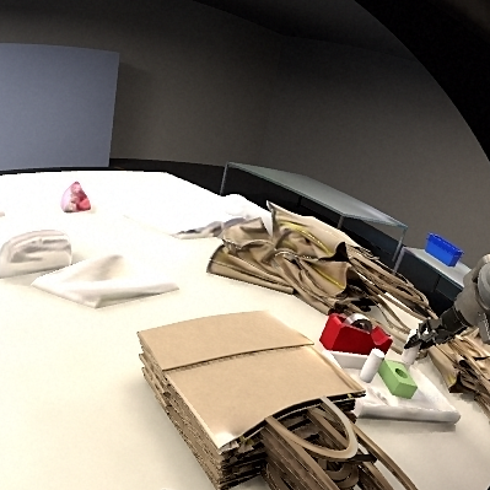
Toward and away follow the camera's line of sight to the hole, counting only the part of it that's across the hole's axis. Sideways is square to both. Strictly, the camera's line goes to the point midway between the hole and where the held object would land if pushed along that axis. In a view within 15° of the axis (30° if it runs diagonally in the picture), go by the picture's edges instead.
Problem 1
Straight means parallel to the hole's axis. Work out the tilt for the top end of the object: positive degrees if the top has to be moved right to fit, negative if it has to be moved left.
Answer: +8°
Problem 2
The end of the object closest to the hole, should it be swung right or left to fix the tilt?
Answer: It should be swung left.
